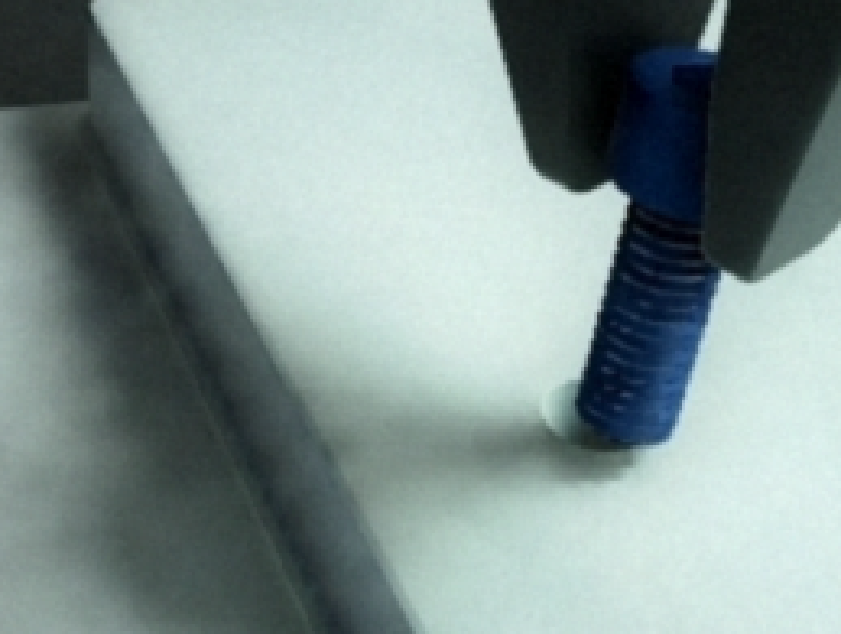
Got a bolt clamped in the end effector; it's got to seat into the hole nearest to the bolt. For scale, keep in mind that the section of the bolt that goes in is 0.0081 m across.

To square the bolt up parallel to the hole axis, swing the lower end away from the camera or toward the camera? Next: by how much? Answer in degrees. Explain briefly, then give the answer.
Lower end at (624, 419)
20 mm back along its center line: (688, 190)
If it were straight, that would be at (666, 201)
The difference has a component of 17.1 px away from the camera
At about 7.39 px/mm, that's 17.1 / 7.39 = 2.3 mm
Its top leans asin(2.3 / 20) = 7° that way, so its lower end points toward the camera
Final answer: away, 7°
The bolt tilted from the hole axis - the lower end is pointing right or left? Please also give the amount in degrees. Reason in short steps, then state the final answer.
Lower end at (624, 419)
20 mm back along its center line: (688, 190)
If it were straight, that would be at (666, 201)
The difference has a component of 18.9 px right
At about 13.96 px/mm, that's 18.9 / 13.96 = 1.4 mm
Its top leans asin(1.4 / 20) = 4° that way, so its lower end points left
Final answer: left, 4°
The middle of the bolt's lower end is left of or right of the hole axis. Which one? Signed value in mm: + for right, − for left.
2.0
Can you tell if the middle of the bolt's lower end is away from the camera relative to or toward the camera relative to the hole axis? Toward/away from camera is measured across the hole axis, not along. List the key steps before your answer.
Lower end at (624, 419), hole at (599, 413)
Gap along the axis ≈ 2.9 mm
Pushed straight in, it lands at (618, 447)
Its miss has a component of 30.4 px toward the camera
Scale that way ≈ 7.83 px/mm
Offset = 30.4 / 7.83 = 3.9 mm
Final answer: toward
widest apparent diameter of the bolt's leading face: 104 px
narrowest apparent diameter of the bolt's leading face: 54 px
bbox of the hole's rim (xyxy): [543, 378, 654, 449]
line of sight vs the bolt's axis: 59°
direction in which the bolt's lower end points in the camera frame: [-0.21, 0.80, 0.56]
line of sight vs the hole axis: 52°
